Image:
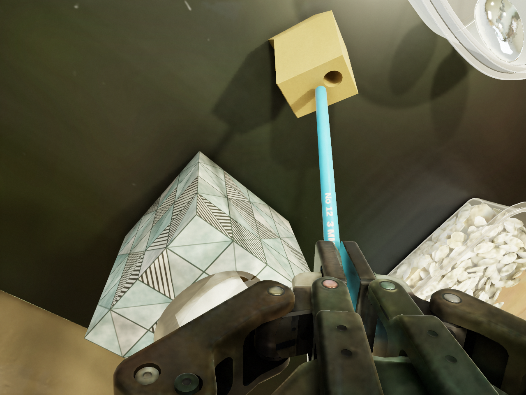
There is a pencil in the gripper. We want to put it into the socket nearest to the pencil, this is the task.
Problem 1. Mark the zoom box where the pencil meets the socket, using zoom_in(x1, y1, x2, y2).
zoom_in(270, 30, 370, 130)
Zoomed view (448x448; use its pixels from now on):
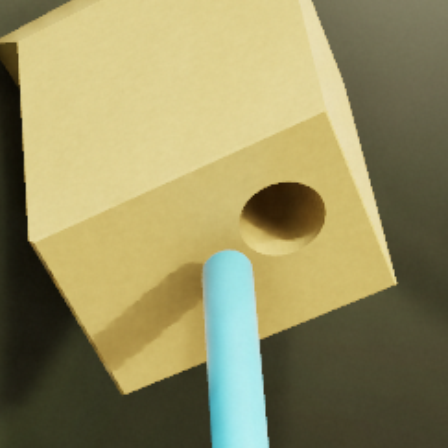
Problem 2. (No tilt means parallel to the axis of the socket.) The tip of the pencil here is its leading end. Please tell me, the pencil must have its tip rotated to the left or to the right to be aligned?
To the left.
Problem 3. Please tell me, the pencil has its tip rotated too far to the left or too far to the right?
Too far to the right.
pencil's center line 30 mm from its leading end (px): [237, 406]
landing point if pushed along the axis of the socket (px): [224, 253]
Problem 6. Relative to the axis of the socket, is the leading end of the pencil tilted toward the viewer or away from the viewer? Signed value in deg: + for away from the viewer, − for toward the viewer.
1
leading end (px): [226, 267]
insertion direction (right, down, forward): [-0.01, -0.80, 0.60]
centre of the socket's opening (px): [282, 219]
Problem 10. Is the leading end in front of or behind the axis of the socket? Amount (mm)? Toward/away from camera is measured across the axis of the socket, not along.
behind, 3 mm
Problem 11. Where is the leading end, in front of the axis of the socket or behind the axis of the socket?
behind
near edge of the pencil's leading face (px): [222, 247]
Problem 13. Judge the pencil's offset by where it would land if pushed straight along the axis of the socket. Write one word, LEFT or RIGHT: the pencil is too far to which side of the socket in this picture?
LEFT
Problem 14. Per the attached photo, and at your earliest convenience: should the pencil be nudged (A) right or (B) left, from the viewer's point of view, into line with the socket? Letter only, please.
A
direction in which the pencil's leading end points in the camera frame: [0.05, -0.80, 0.60]
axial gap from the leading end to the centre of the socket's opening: 3 mm
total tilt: 3°
